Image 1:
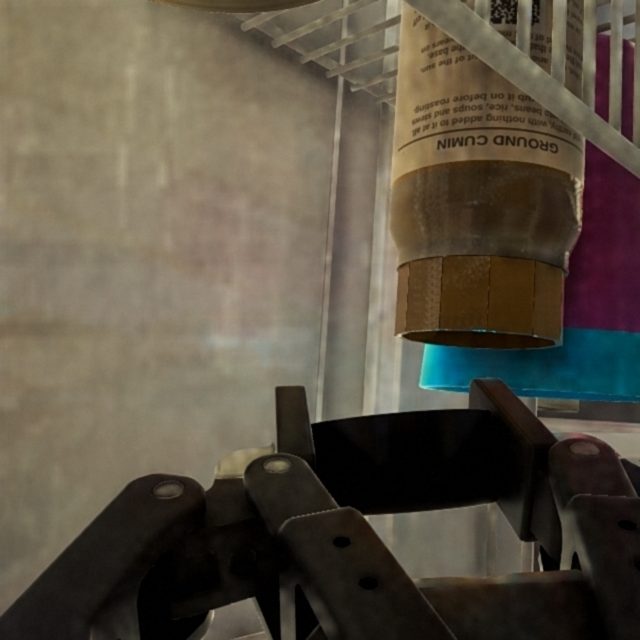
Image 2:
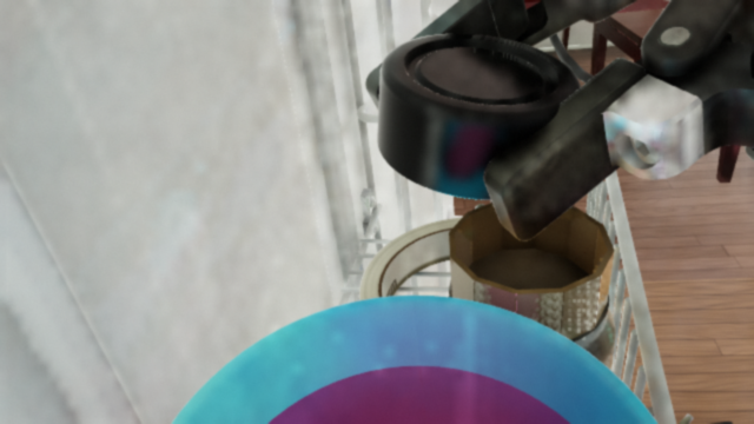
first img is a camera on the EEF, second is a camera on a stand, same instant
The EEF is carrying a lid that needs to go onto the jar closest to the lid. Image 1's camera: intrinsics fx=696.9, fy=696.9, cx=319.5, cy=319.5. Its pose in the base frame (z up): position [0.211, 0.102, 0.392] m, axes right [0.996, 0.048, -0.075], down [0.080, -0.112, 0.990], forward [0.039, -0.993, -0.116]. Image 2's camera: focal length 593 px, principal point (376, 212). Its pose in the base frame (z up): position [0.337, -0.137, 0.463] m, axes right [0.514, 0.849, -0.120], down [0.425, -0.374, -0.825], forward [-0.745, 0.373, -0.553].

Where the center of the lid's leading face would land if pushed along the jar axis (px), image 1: (399, 336)
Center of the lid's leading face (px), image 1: (394, 420)
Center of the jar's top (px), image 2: (528, 240)

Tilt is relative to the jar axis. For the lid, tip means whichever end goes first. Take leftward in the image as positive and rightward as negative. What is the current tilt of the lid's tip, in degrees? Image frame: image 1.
10°

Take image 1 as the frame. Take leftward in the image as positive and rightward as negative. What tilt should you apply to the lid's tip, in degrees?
-10°
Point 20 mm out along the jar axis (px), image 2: (530, 167)

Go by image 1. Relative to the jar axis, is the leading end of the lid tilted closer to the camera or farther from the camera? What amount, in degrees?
Farther, 5°

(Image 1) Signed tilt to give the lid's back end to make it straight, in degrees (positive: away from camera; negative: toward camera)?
+5°
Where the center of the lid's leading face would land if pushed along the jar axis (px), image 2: (471, 213)
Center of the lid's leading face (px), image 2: (468, 145)
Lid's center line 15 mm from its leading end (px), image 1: (401, 486)
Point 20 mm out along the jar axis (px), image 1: (473, 428)
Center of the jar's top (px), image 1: (477, 341)
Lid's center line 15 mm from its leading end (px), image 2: (478, 88)
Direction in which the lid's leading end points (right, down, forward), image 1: [-0.08, -0.97, 0.22]

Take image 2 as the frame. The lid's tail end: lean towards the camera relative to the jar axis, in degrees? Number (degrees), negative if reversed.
+2

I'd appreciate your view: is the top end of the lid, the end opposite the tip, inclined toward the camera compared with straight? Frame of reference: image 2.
Yes
